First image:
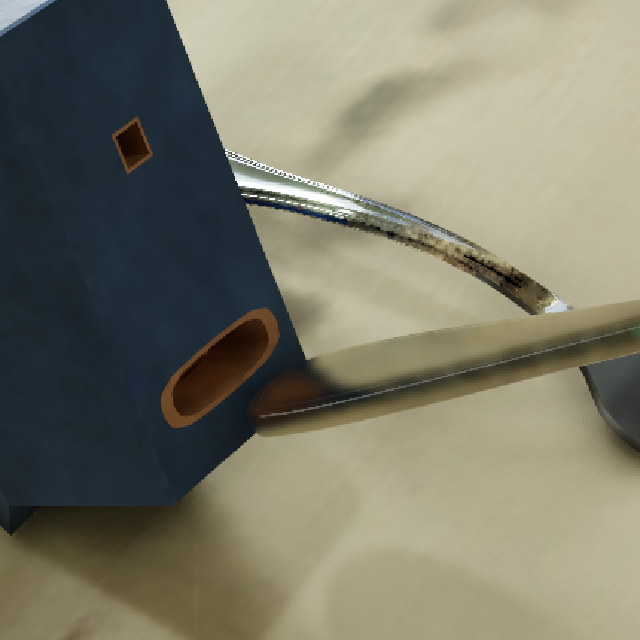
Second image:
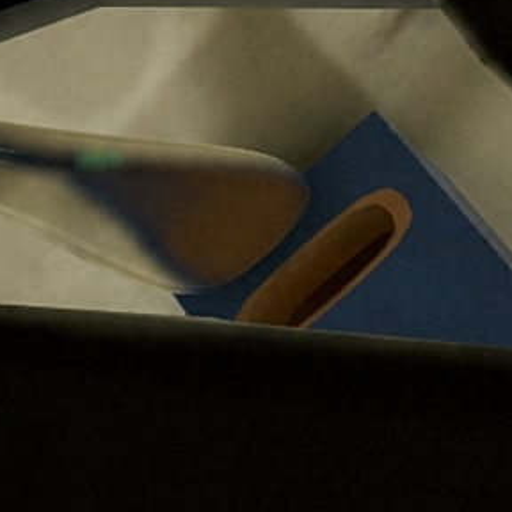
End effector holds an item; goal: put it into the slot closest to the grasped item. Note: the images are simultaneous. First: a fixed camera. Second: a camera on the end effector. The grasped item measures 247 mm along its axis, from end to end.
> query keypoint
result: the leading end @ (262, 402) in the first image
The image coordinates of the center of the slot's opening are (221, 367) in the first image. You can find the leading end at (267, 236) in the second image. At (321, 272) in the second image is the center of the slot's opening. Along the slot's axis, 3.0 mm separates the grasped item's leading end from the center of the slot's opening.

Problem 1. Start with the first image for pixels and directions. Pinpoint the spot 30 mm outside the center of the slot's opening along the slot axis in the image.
(368, 360)
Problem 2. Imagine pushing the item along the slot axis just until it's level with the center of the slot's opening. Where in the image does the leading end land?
(248, 403)
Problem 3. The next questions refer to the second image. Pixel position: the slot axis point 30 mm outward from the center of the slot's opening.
(242, 220)
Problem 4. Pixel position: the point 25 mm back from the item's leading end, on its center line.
(193, 218)
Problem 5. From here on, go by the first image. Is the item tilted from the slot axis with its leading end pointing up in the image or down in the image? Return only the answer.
Down
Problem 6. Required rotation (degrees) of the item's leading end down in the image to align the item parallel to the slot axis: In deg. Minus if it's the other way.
-7.6
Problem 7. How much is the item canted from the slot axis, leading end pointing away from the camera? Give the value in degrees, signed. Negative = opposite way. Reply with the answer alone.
-2.9
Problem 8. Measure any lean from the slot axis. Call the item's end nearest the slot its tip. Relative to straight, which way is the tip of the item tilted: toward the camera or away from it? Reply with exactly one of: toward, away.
toward
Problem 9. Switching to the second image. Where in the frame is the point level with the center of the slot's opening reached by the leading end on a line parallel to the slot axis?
(274, 241)
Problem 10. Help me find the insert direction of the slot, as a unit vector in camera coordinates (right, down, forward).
[0.40, 0.42, 0.81]
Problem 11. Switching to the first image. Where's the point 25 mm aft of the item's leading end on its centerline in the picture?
(388, 376)
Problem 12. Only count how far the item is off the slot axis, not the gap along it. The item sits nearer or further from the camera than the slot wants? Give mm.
Further, 6 mm.
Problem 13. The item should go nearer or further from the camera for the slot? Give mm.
Nearer, 6 mm.
